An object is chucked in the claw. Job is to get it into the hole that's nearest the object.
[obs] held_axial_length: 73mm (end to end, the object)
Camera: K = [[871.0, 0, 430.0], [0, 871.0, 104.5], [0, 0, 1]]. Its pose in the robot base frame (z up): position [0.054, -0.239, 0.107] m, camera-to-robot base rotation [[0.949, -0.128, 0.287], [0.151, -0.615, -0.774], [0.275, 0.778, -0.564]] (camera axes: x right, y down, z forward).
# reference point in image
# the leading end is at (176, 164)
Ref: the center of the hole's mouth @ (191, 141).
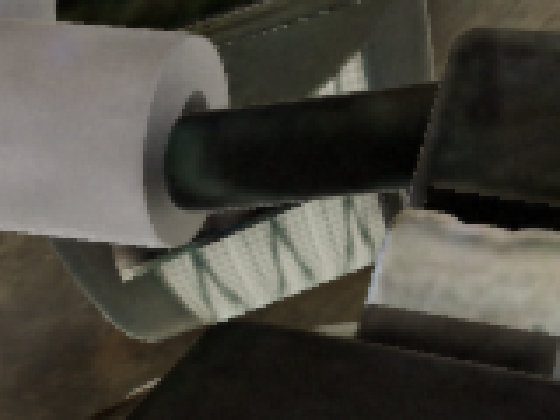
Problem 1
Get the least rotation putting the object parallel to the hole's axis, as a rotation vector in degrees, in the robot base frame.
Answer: [5, -9, -8]
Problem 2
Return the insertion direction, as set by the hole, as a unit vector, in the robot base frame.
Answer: [-0.89, -0.18, -0.41]
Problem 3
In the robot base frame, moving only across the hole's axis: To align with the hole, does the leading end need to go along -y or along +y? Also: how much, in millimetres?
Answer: -y, 5 mm
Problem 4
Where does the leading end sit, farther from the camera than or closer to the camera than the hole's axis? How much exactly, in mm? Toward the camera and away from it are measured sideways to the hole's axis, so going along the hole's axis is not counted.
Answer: closer, 9 mm
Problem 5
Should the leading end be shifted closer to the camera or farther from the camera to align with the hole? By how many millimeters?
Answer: farther, 9 mm
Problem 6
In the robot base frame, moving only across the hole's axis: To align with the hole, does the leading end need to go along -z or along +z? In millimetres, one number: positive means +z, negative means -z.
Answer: -6
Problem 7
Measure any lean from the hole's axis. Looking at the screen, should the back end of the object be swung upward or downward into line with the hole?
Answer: downward
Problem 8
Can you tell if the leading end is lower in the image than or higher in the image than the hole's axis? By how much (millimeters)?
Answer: lower, 3 mm
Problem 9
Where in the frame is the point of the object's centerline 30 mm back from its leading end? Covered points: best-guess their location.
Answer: (415, 133)
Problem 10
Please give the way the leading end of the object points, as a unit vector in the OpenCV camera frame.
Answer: [-0.98, 0.13, 0.15]
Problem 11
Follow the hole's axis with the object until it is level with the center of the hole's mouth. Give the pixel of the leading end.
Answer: (161, 162)
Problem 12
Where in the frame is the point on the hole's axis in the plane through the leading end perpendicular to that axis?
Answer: (204, 142)
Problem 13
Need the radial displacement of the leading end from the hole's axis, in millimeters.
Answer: 9 mm
